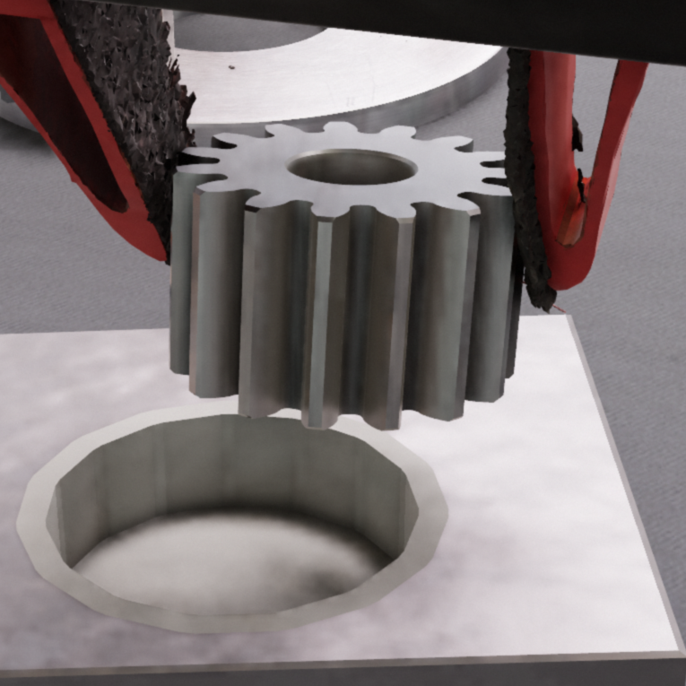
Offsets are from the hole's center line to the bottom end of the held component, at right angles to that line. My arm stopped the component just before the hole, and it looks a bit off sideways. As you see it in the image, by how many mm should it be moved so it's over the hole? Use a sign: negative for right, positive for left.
+13.9 mm
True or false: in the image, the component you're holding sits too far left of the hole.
False
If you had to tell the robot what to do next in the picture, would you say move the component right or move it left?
I'd say move it left.
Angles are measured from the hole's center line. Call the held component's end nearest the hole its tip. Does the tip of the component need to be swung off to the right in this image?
Yes.
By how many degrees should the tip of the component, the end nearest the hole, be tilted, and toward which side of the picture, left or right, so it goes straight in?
3° to the right
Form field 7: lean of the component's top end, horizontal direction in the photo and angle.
Right, 3°
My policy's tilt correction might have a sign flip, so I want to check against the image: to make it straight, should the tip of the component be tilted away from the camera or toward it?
The tip should be tilted away from the camera.
